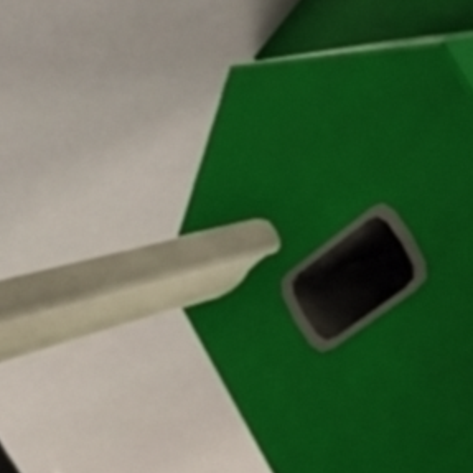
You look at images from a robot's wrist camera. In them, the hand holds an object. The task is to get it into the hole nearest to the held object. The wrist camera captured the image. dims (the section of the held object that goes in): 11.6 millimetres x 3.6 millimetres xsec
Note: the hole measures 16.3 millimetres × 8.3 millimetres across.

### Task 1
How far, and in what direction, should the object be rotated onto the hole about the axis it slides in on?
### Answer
2 degrees clockwise

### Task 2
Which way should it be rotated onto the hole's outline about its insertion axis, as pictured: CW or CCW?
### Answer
CW

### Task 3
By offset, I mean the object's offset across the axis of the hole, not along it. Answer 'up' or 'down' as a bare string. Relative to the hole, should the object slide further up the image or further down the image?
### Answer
down

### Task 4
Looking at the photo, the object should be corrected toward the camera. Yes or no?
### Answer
No
